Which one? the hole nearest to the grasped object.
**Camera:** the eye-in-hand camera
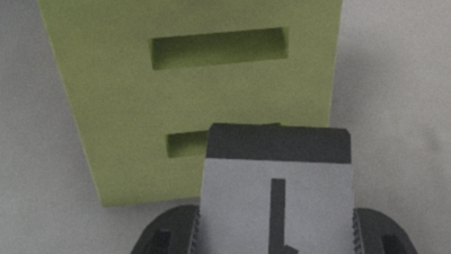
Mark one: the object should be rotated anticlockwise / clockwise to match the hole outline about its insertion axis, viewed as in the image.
anticlockwise

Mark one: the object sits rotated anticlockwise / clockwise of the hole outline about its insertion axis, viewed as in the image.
clockwise

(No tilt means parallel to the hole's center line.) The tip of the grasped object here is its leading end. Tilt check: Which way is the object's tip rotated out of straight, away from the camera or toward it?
The tip is rotated 6.8° away from the camera.

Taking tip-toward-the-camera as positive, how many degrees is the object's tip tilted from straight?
-6.8 degrees

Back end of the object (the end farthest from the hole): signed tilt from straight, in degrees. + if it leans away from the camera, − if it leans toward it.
-6.8°

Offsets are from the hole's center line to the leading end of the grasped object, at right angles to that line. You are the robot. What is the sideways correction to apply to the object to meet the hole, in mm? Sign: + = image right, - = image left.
-9.1 mm

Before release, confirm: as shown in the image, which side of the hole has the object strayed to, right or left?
Right

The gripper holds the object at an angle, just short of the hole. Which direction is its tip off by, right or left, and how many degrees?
Right, 8.5 degrees

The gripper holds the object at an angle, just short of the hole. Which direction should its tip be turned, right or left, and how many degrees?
Left, 8.5 degrees
